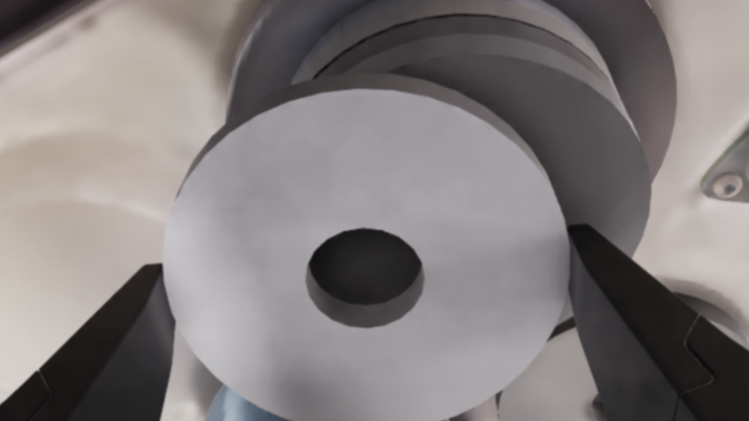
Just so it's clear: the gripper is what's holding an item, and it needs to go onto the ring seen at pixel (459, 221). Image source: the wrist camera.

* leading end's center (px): (364, 257)
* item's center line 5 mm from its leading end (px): (364, 272)
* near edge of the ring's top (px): (451, 53)
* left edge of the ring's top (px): (272, 238)
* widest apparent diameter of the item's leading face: 392 px
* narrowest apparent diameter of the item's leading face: 333 px
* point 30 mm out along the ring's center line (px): (475, 329)
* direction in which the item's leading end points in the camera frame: [0.03, -0.50, 0.86]
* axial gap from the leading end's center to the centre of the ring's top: 10.3 mm
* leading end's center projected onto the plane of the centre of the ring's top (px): (364, 224)
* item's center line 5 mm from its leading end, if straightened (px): (365, 275)
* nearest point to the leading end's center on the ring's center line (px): (464, 255)
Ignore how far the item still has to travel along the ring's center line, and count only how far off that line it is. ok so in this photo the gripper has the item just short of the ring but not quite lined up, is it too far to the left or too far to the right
too far to the left
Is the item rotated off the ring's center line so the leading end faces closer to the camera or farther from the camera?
farther
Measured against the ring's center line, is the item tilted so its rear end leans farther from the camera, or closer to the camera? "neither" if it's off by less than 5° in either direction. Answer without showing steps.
closer
